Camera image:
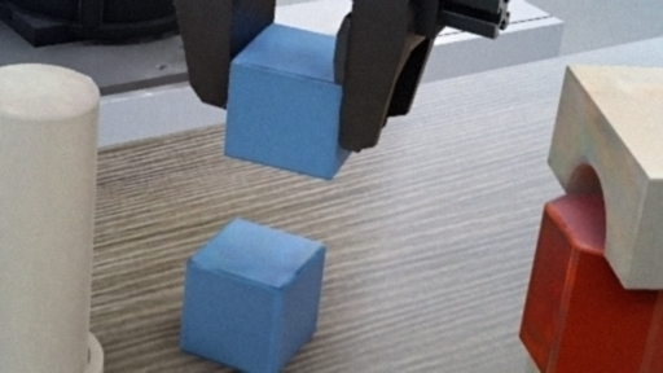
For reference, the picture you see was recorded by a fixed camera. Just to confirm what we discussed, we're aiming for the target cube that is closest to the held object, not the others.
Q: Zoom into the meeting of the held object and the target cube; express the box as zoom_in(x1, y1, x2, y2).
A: zoom_in(90, 0, 450, 360)
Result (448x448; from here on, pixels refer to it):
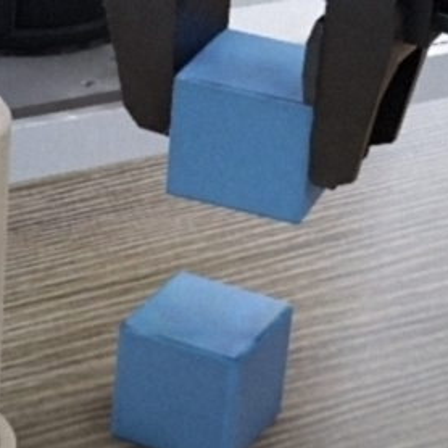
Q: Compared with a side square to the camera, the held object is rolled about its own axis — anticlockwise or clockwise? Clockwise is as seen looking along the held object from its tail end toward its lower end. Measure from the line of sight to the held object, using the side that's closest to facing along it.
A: clockwise
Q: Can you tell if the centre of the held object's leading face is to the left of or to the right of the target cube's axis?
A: right
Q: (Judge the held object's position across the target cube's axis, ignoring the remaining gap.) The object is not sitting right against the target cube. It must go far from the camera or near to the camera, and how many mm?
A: Far from the camera, by 2.5 mm.
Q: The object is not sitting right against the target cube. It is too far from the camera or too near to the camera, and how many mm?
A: Too near to the camera, by 2.5 mm.
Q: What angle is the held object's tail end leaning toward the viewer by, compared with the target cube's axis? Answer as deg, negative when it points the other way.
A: +1
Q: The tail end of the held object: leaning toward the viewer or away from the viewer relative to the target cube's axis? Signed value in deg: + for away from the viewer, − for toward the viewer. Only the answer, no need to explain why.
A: -1
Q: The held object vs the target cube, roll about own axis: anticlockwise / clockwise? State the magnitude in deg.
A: 5 degrees anticlockwise
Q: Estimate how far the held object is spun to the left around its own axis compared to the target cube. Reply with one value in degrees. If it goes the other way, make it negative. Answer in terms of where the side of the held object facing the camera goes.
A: -5
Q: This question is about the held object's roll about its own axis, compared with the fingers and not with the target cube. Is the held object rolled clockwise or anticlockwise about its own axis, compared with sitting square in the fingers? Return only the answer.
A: anticlockwise
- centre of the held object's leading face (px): (254, 182)
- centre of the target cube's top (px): (207, 313)
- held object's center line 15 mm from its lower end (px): (261, 117)
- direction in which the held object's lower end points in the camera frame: [-0.11, 0.88, 0.47]
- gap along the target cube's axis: 34.2 mm
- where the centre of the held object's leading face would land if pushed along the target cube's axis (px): (238, 322)
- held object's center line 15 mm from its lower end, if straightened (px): (261, 117)
